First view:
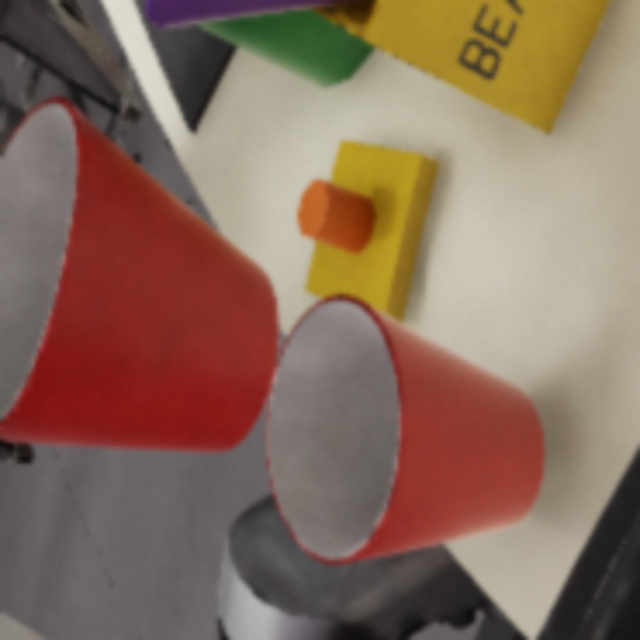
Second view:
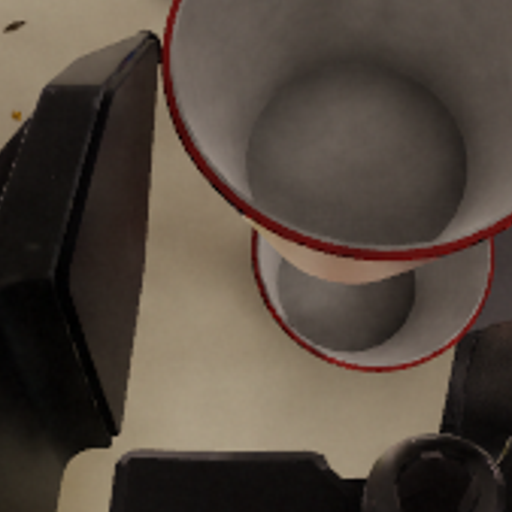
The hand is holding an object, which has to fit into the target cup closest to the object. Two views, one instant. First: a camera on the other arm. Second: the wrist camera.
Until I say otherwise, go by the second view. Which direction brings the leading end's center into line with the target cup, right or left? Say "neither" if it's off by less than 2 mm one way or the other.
Right
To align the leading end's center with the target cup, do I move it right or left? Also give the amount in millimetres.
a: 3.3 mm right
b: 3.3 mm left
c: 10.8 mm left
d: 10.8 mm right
d
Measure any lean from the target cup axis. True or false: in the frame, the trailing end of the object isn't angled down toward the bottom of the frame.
True
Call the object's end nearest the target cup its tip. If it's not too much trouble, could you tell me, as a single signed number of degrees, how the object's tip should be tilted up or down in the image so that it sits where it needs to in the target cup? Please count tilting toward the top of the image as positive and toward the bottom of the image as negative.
+2°
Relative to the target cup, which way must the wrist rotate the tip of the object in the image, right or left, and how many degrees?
Left, 6 degrees
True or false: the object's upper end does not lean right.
true
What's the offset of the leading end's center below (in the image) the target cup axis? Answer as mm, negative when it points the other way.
-3.4
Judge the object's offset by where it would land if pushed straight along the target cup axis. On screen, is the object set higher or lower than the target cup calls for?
higher
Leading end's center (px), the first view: (228, 355)
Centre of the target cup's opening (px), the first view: (328, 428)
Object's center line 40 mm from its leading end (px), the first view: (54, 283)
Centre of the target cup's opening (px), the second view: (377, 248)
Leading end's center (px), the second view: (351, 188)
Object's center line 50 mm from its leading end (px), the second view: (381, 44)
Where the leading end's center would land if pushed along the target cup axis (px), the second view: (326, 233)
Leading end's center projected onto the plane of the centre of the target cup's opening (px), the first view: (347, 382)
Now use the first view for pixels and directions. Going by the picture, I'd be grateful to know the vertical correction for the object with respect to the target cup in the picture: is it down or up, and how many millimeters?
Down, 9.7 mm
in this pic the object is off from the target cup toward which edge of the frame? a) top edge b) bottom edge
a
